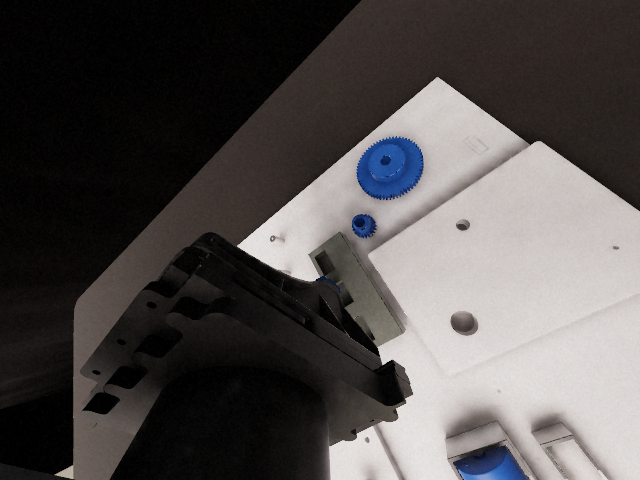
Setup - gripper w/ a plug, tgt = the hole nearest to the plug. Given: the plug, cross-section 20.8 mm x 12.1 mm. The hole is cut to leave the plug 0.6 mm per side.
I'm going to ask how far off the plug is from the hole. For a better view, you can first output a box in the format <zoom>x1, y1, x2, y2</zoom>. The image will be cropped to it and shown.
<zoom>280, 240, 380, 340</zoom>
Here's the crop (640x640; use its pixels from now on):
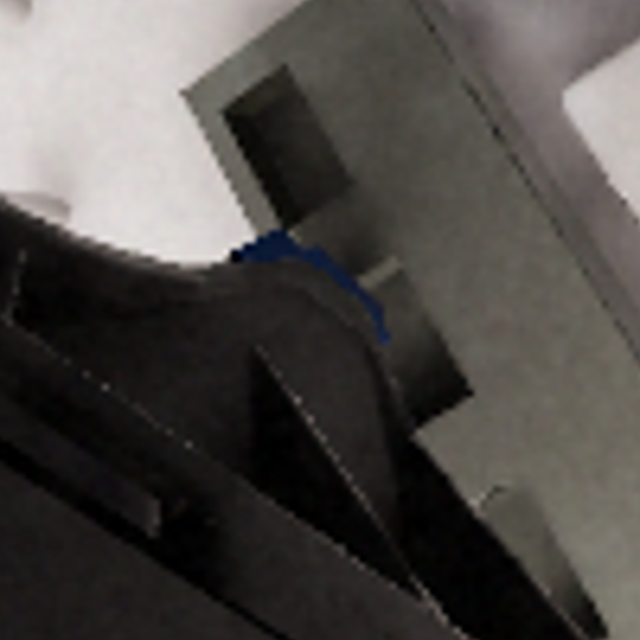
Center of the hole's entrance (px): (395, 346)
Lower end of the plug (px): (333, 295)
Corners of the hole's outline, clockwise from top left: (322, 302), (394, 254), (474, 394), (396, 441)
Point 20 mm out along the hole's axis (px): (341, 352)
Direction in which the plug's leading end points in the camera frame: [0.39, -0.03, 0.92]
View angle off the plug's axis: 24 degrees
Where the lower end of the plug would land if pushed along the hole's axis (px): (349, 295)
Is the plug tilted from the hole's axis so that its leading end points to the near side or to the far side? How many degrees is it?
Can't tell exactly from this view: probably between 20 degrees to the near side and 9 degrees to the far side. I'd look again from closer, or from another side.
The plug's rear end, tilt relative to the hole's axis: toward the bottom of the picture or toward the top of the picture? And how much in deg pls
Unclear from this view: somewhere between 13 degrees up and 17 degrees down. I'd look again from closer, or from another side.
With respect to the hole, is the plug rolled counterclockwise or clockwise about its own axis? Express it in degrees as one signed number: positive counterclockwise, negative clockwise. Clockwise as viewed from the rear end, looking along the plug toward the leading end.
14
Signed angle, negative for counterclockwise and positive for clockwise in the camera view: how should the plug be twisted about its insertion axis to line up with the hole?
14°
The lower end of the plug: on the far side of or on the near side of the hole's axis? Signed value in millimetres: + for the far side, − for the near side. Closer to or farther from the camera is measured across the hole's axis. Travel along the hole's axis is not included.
6.6
